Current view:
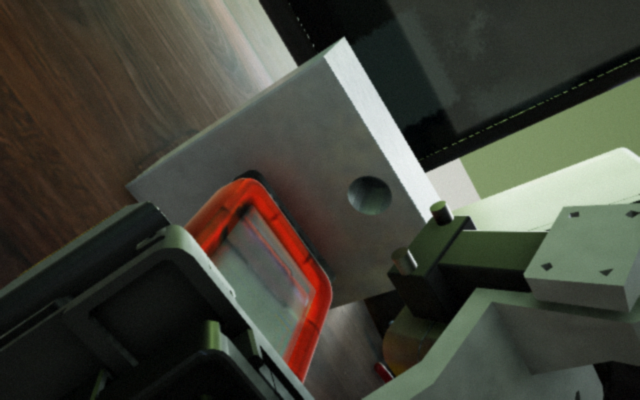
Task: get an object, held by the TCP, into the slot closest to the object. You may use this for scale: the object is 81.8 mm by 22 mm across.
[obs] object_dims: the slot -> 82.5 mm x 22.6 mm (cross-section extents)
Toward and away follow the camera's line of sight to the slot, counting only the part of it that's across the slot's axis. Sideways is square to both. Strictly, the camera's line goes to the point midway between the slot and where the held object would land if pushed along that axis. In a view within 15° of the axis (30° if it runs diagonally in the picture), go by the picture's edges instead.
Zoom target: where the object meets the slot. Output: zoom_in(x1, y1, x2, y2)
zoom_in(170, 30, 450, 310)
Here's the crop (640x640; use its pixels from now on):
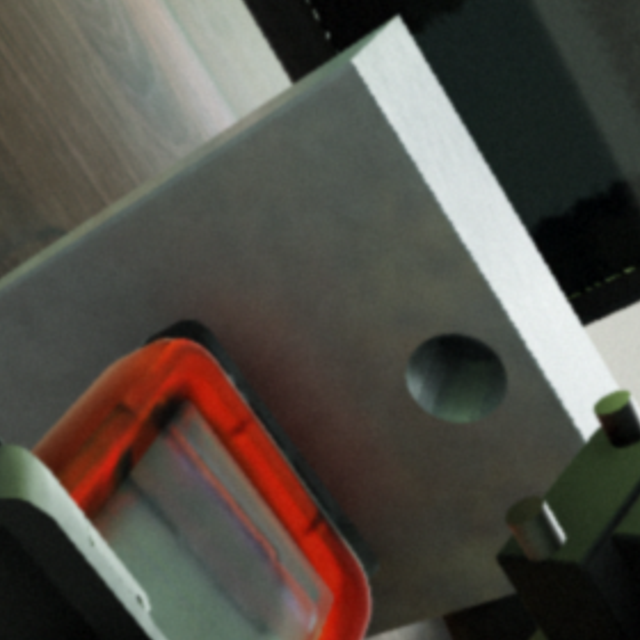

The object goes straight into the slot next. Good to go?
Not yet. Move the object 9.8 mm to the far side. Then slide it straight in.

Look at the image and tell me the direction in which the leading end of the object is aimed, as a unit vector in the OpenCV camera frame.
[0.26, -0.51, 0.82]

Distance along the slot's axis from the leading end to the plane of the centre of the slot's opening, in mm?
14.2 mm

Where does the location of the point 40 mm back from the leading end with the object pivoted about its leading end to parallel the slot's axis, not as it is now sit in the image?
(192, 589)

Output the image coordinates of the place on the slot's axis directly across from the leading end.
(242, 498)
